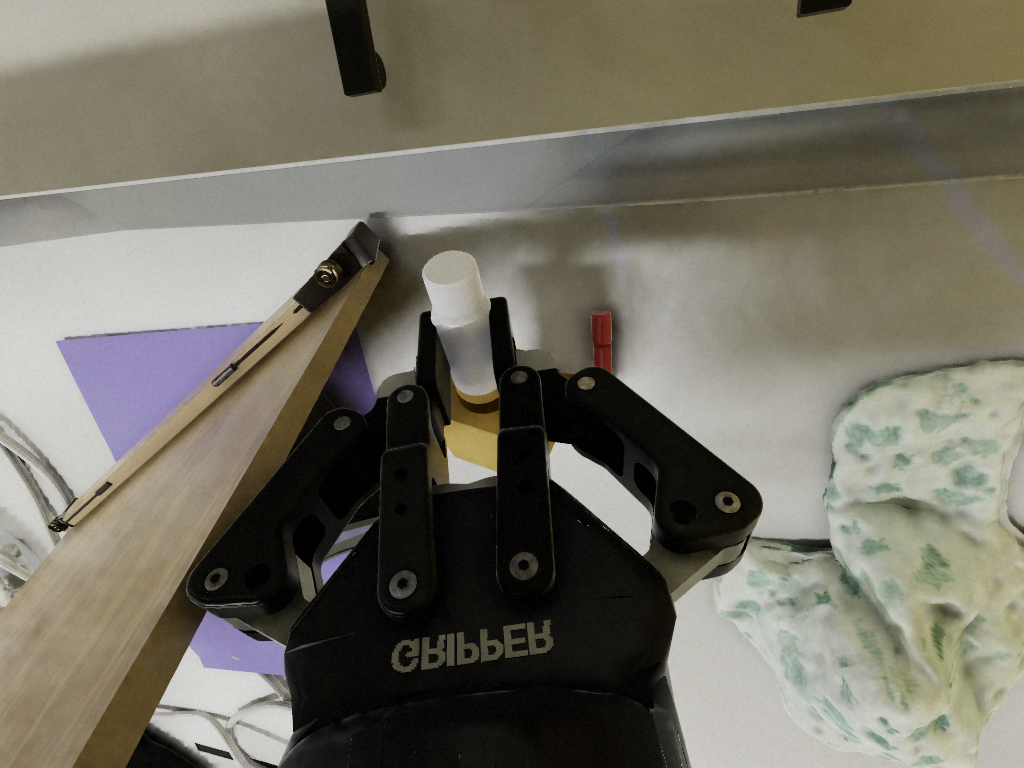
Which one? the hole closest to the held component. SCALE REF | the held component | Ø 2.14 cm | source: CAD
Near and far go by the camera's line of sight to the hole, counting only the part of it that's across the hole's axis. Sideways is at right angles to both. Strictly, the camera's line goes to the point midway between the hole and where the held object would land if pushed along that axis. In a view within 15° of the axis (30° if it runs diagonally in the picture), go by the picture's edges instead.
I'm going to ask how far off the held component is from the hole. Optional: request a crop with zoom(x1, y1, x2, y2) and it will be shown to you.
zoom(360, 200, 630, 470)
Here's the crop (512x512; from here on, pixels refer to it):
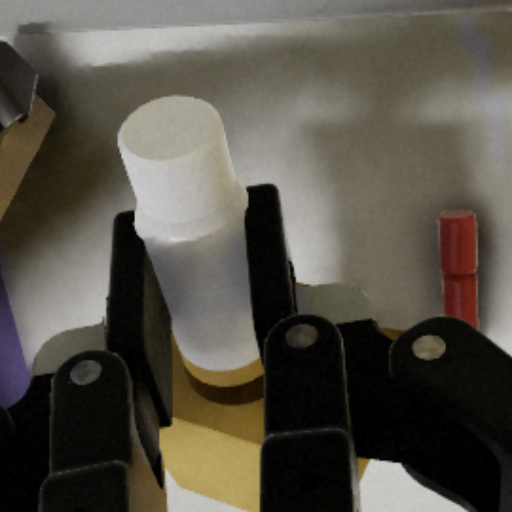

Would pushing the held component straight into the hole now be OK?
Not yet. Swing the held component's tail end 7 degrees left, pivoting on its leading end. Then slide it straight in.
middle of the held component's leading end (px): x=232, y=350
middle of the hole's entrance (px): x=242, y=351
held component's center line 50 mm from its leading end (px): x=184, y=184
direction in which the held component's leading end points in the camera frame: [0.12, 0.58, 0.80]
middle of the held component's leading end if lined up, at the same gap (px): x=240, y=347
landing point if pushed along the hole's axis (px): x=234, y=354
